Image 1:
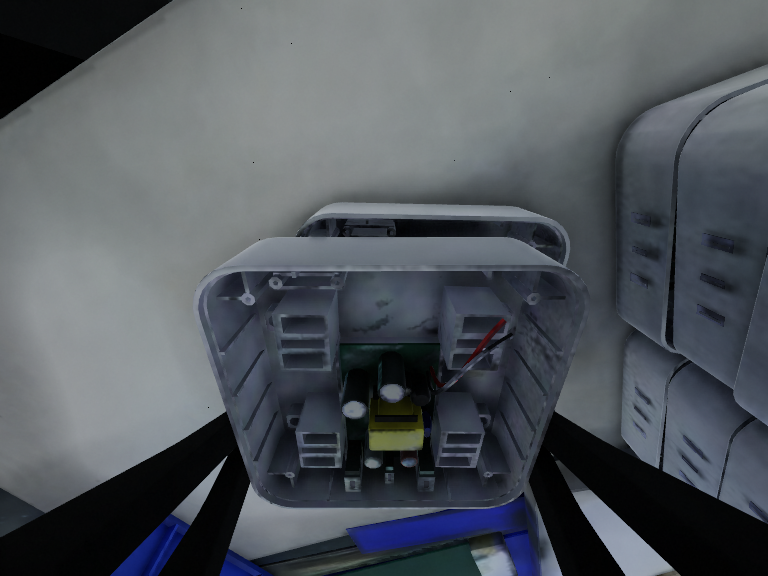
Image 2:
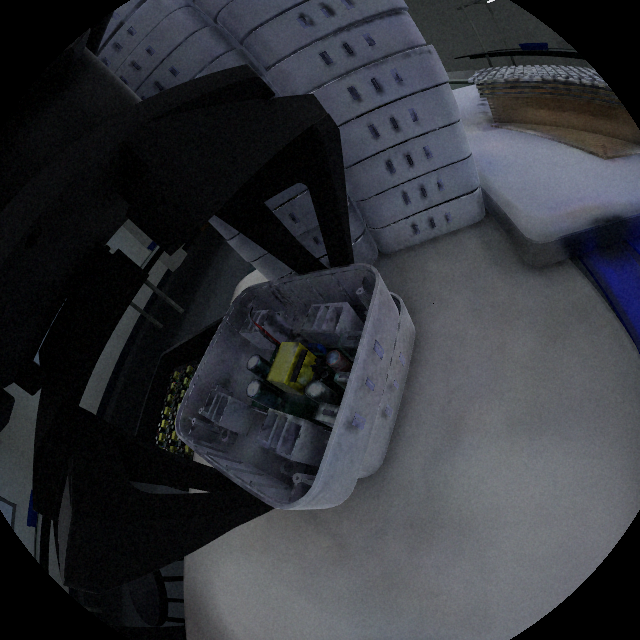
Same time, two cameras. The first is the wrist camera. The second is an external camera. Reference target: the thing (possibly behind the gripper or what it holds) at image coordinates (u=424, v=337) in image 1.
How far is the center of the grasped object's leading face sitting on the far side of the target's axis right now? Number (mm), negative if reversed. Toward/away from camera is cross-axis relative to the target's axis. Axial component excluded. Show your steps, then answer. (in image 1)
Image 1: leading end at (388, 361), target at (424, 337)
Image 2: leading end at (290, 383), target at (304, 365)
Let g be the gap along the axis, d the offset away from image 1's camera, and s the offset to the right in image 1
s ≈ -14.4 mm
In image 1 it looks 5.8 mm out along the axis: 0.59 g + 0.8 d + 0.09 s = 5.8
In image 2 it looks -0.1 mm out along the axis: 0.72 g - 0.59 d + 0.37 s = -0.1
Solving: g = 9.1 mm, d = 2.2 mm
Final answer: 2.2
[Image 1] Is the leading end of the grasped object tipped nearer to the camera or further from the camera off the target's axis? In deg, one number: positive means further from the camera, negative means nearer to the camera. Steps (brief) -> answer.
If it were straight, the grasped object would be seen about 40° from end-on
It's seen about 40° from end-on
Its tail end leans 40 - 40 = 0°
Final answer: 0
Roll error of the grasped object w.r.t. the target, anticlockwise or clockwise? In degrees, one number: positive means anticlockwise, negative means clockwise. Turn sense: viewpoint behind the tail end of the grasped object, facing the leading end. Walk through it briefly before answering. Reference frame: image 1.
Across its leading end, its midline runs from (261, 362) to (515, 361)
Matched to the target, that would run from (261, 359) to (514, 363)
So it's rolled about 1° anticlockwise
Final answer: 1
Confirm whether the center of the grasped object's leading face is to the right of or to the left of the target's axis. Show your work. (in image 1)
Leading end at (388, 361), target at (424, 337)
Gap along the axis ≈ 9.0 mm
Pushed straight on, it lands at (388, 346)
Its miss has a component of 36.7 px to the left
Scale that way ≈ 2.55 px/mm
Offset = 36.7 / 2.55 = 14.4 mm
Final answer: Left
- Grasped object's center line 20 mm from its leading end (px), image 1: (389, 406)
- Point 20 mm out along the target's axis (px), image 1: (432, 374)
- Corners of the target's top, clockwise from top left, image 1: (286, 210), (583, 216), (516, 423), (313, 421)
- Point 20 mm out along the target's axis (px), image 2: (280, 346)
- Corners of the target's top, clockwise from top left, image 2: (279, 300), (408, 288), (354, 485), (220, 423)
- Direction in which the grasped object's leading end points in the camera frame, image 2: [0.53, 0.56, 0.64]
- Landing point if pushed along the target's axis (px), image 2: (301, 391)
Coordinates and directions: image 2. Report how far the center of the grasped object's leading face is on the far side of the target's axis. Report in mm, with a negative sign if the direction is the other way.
-8.8
